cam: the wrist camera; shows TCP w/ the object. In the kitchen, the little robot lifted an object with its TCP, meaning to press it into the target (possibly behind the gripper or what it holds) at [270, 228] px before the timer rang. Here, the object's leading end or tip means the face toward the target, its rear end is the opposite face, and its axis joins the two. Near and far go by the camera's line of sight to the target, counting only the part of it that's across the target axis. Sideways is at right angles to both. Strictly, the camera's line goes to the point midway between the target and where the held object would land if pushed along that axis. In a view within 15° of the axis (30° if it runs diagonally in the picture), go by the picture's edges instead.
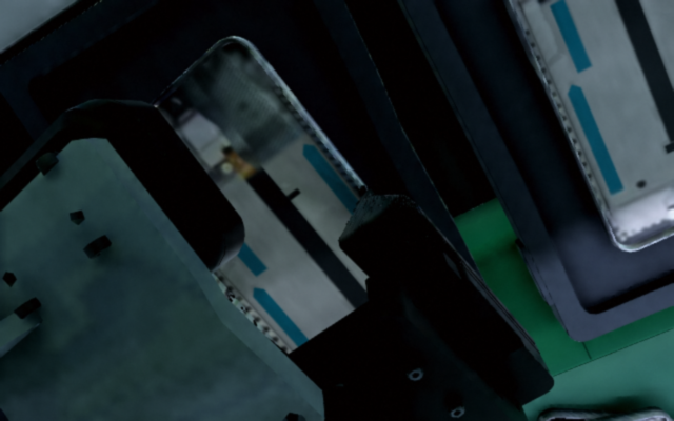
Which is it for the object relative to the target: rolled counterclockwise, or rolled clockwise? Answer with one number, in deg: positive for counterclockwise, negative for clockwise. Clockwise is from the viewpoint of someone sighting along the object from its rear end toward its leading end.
9.9
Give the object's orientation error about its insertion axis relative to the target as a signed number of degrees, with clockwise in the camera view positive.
-9.9°
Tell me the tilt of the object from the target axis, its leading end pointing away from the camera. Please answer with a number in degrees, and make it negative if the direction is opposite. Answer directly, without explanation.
-3.5
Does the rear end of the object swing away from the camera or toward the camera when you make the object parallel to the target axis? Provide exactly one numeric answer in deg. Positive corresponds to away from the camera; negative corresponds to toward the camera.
-3.5
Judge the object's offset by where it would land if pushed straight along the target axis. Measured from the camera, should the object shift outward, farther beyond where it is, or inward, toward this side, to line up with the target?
Outward
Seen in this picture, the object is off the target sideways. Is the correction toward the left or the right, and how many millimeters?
Toward the left, 19 mm
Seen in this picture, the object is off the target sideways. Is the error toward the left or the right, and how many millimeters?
Toward the right, 19 mm
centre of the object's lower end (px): (305, 253)
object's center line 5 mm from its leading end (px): (303, 258)
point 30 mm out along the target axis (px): (257, 249)
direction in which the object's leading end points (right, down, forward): [0.10, -0.32, 0.94]
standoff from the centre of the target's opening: 39 mm
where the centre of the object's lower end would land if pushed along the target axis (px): (316, 225)
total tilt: 3.5 degrees
